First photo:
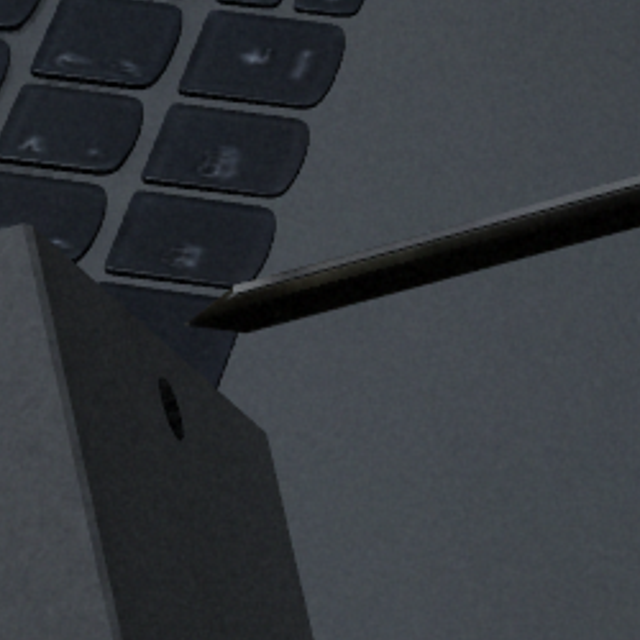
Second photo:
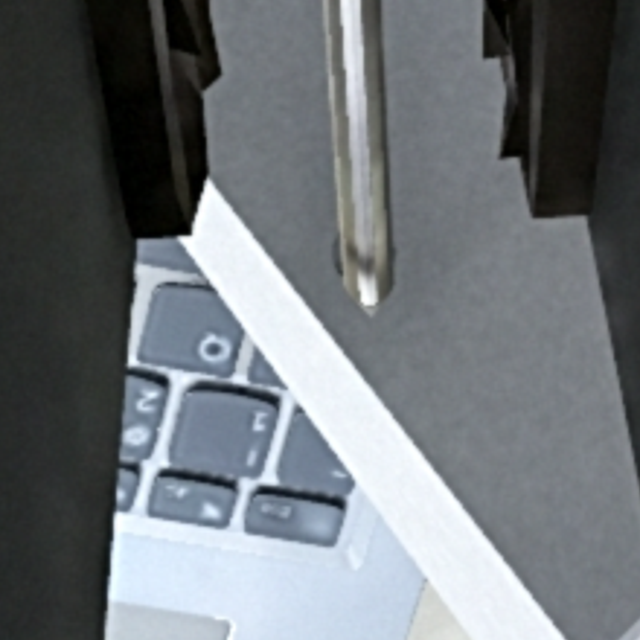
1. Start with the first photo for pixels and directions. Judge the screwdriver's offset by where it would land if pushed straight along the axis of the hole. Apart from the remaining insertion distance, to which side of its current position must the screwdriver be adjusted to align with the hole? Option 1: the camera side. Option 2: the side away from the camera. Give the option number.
2
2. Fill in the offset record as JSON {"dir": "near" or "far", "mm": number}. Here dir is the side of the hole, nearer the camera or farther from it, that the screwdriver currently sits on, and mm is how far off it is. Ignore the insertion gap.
{"dir": "near", "mm": 4.6}
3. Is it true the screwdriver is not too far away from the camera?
Yes
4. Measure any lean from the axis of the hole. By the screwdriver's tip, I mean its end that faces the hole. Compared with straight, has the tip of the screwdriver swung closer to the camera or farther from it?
closer
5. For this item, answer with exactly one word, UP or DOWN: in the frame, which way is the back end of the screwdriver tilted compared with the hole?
DOWN
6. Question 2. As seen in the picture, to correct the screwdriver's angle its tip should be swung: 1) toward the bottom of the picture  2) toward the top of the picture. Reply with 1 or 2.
1
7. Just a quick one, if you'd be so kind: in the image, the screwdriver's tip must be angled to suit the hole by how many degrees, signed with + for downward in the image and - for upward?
+2°
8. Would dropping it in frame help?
Yes
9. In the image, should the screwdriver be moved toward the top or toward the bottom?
Bottom
